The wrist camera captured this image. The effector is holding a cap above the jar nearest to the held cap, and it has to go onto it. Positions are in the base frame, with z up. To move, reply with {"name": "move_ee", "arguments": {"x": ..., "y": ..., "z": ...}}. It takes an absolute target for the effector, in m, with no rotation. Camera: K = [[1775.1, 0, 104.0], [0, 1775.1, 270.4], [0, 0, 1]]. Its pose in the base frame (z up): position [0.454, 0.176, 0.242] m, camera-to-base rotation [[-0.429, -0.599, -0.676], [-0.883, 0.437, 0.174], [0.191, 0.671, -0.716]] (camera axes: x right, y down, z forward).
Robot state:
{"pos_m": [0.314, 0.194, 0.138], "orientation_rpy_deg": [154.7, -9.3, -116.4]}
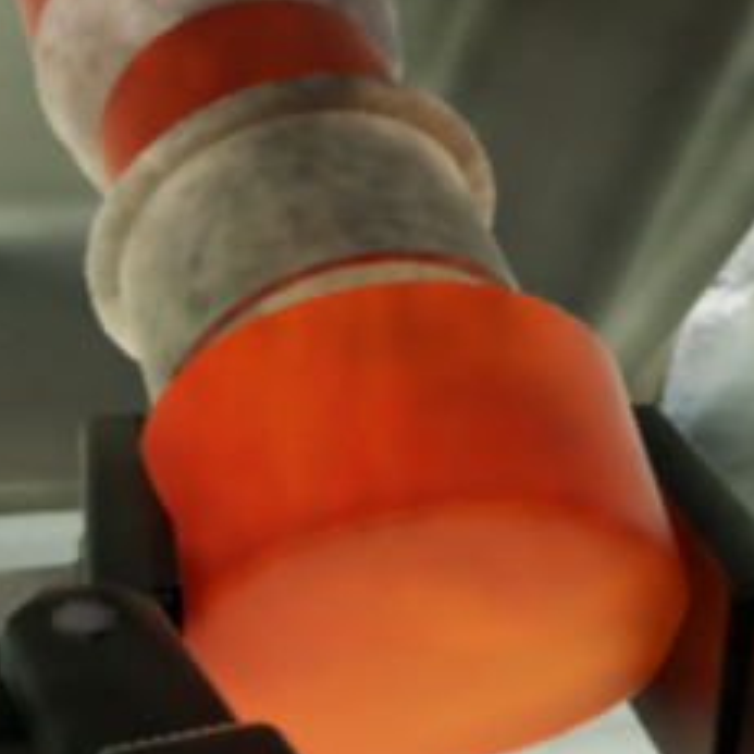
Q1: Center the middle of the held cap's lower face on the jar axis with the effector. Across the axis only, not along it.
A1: {"name": "move_ee", "arguments": {"x": 0.305, "y": 0.196, "z": 0.138}}

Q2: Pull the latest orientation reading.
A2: [154.7, -9.3, -116.4]
